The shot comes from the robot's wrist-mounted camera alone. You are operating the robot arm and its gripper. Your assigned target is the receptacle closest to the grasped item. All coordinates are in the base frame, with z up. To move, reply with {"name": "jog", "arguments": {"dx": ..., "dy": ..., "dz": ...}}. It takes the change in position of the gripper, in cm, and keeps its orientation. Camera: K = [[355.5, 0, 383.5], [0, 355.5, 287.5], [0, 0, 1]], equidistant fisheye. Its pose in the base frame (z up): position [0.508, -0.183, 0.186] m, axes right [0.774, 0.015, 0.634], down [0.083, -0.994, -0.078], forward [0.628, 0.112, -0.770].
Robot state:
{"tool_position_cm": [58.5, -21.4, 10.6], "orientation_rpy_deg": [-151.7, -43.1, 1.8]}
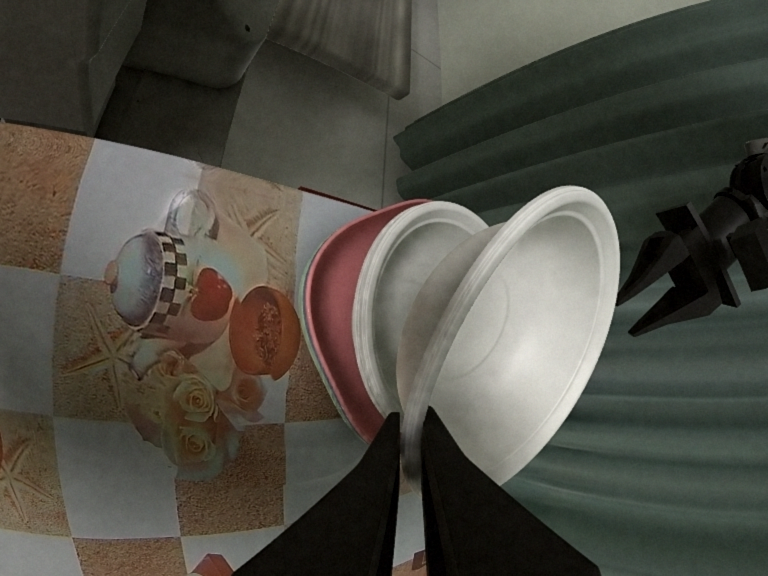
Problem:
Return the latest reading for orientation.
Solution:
[-151.7, -43.1, 1.8]

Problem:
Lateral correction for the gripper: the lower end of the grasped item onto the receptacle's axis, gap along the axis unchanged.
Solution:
{"name": "jog", "arguments": {"dx": 2.6, "dy": 0.2, "dz": 0.0}}
